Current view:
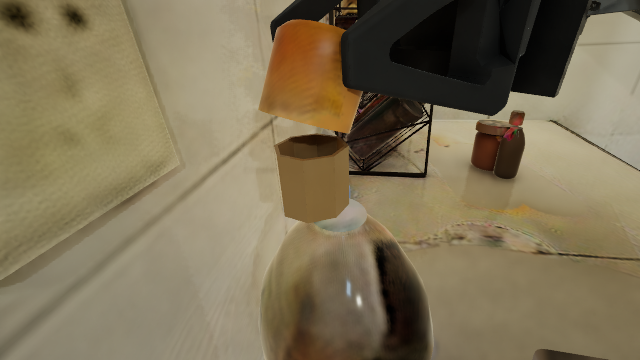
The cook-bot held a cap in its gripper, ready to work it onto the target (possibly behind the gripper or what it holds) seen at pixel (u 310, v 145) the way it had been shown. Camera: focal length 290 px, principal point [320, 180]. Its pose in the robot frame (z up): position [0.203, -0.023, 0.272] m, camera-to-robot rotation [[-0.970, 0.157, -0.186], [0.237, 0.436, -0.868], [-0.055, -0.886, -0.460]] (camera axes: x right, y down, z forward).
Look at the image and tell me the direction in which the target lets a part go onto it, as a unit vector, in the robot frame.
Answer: [0.00, 0.00, -1.00]
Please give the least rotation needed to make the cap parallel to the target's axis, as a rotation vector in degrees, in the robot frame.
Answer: [-10, 20, 0]
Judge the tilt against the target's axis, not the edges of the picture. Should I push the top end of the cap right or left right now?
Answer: Left
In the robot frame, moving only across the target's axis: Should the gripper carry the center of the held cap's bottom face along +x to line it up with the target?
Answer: no
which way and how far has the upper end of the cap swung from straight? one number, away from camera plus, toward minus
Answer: +13°
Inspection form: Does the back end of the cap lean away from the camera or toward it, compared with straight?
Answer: The back end leans 13° away from the camera.
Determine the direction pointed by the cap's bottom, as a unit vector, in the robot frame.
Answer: [0.35, 0.16, -0.92]
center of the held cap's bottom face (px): [304, 121]
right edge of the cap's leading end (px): [350, 132]
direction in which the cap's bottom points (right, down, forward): [-0.25, 0.94, 0.22]
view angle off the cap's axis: 88 degrees
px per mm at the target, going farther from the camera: 0.9
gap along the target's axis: 10 mm
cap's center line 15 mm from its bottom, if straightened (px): [300, 77]
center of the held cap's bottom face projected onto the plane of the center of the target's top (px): [306, 146]
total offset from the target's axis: 2 mm
